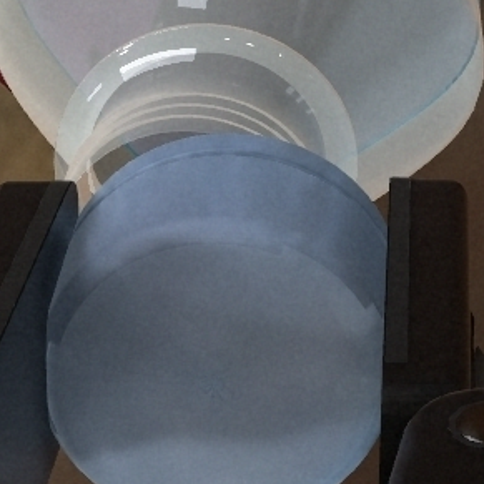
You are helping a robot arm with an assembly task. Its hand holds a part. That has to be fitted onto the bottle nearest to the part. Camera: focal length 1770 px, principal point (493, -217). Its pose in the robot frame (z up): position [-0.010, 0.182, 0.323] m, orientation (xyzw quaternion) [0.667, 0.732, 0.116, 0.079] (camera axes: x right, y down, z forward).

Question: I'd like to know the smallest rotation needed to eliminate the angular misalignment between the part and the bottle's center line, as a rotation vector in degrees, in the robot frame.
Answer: [1, -1, 0]

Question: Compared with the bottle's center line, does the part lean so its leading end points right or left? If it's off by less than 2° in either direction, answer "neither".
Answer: neither

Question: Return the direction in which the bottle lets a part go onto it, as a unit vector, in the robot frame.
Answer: [0.00, 0.00, -1.00]

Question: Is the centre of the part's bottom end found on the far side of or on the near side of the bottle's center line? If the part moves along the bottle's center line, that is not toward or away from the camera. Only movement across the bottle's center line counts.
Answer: Near side

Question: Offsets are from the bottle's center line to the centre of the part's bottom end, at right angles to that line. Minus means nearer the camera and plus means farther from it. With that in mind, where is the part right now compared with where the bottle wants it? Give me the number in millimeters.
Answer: -3.0 mm

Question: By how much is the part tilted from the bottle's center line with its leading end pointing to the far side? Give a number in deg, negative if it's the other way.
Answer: -1
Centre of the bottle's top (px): (187, 244)
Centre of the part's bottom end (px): (232, 279)
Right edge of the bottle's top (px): (322, 269)
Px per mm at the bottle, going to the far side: 9.1
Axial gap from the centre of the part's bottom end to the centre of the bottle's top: 9.5 mm
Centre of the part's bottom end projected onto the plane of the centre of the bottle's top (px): (242, 227)
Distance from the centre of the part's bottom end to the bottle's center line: 5.7 mm
